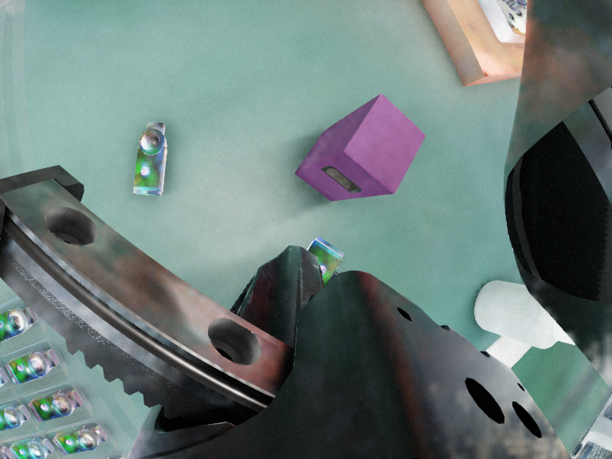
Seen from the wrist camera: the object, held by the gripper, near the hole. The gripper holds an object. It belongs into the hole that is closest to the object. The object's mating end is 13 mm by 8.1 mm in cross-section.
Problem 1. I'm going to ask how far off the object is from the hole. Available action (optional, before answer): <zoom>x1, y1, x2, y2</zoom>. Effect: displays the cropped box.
<zoom>310, 150, 440, 280</zoom>
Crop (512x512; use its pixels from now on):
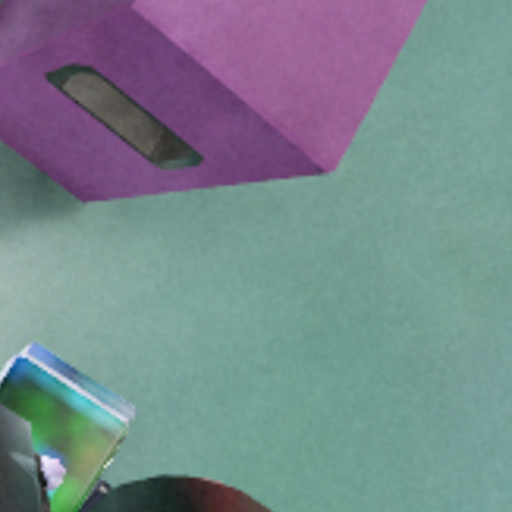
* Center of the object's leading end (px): x=79, y=378
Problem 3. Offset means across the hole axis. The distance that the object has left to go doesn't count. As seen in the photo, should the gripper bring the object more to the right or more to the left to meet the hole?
It should bring it more to the left.
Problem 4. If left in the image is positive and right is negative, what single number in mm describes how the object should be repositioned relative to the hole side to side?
+9.6 mm
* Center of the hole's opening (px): x=124, y=118
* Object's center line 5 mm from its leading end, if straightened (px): x=52, y=422
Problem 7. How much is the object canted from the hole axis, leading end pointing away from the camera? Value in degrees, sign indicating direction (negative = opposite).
0
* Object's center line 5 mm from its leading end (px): x=51, y=422
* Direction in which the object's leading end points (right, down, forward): [0.54, -0.83, 0.15]
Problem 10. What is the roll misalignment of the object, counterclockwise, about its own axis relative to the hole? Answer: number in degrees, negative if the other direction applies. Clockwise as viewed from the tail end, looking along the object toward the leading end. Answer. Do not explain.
17
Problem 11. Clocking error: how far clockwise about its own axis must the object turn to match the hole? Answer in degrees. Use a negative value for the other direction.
17
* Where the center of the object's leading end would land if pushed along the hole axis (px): x=204, y=173
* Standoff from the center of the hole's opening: 24.2 mm
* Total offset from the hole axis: 9.7 mm
